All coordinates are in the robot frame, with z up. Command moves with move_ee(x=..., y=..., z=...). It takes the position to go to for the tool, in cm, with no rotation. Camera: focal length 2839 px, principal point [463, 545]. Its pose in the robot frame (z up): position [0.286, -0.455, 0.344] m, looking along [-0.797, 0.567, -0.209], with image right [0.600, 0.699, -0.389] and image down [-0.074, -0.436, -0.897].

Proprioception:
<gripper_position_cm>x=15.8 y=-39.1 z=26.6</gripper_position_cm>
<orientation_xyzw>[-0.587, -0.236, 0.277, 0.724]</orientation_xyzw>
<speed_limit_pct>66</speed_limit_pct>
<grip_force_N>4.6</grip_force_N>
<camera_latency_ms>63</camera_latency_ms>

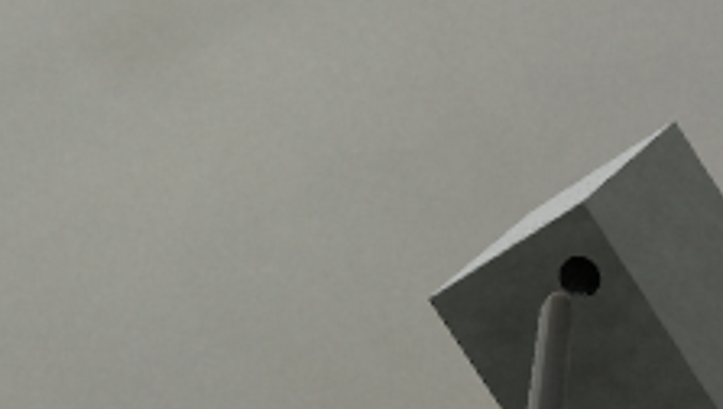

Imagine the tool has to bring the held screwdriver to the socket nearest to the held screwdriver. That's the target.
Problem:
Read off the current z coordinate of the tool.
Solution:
26.6 cm

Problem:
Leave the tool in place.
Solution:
move_ee(x=15.8, y=-39.1, z=26.6)

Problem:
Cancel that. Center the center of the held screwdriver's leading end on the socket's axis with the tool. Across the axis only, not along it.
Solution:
move_ee(x=15.8, y=-39.1, z=26.6)
